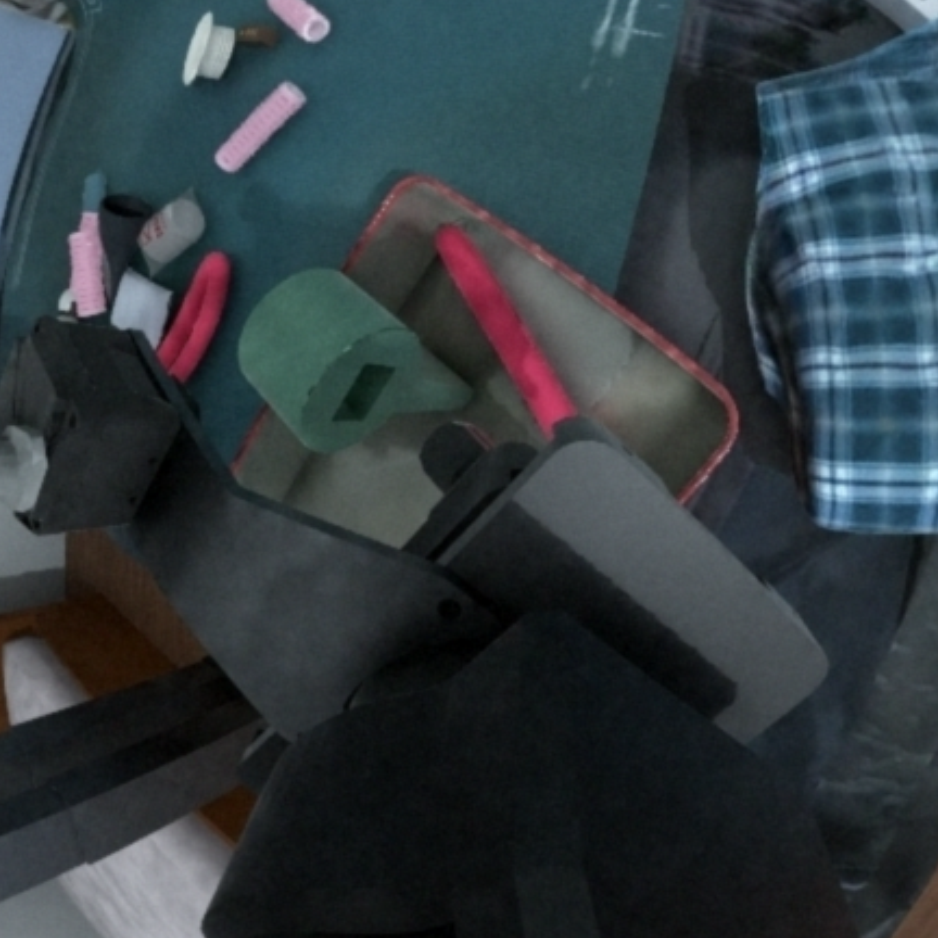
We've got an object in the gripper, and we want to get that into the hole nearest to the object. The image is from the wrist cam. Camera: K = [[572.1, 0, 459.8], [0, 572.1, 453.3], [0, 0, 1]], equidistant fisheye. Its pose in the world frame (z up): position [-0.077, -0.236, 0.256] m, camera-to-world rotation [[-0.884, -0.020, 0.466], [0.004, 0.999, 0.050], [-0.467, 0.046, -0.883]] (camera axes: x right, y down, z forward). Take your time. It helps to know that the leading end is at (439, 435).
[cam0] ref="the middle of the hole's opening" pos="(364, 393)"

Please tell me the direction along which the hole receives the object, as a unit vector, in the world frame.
[0.78, -0.63, 0.00]

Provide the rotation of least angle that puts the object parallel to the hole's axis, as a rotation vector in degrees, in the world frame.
[0, -1, 5]

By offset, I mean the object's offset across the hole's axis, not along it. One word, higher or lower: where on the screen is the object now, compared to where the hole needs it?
higher

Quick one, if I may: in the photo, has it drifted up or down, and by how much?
Up, 7.7 mm

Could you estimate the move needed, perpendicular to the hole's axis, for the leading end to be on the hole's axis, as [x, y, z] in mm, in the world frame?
[4.6, 5.6, 2.6]

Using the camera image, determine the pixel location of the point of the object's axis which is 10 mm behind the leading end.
(458, 456)

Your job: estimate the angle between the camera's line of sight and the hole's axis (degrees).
60

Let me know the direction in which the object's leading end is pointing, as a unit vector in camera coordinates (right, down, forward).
[-0.64, -0.70, 0.31]

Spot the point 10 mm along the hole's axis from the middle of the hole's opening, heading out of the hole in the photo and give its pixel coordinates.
(381, 410)

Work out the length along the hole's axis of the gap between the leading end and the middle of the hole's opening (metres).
0.0336

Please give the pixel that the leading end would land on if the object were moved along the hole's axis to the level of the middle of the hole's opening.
(378, 378)

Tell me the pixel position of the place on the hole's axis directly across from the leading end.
(424, 452)
